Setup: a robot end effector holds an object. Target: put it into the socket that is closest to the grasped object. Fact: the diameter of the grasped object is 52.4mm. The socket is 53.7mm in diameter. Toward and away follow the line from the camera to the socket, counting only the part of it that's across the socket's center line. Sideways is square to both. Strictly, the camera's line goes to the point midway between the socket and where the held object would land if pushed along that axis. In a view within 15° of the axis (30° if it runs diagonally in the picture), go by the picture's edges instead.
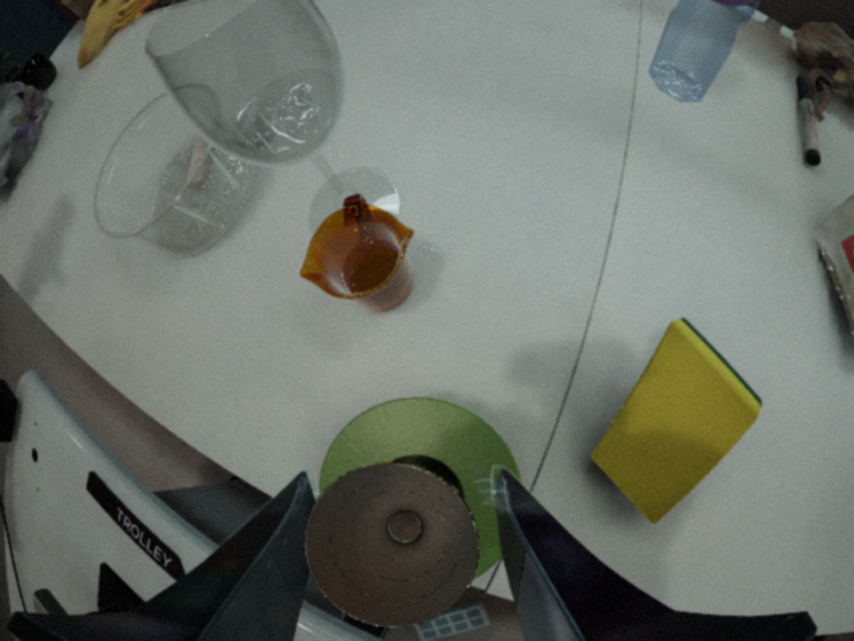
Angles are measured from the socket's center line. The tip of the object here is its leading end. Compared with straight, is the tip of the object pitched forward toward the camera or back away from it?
The tip is pitched back away from the camera.
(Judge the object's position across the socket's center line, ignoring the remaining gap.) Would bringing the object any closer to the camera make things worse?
No
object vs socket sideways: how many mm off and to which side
2.9 mm, right
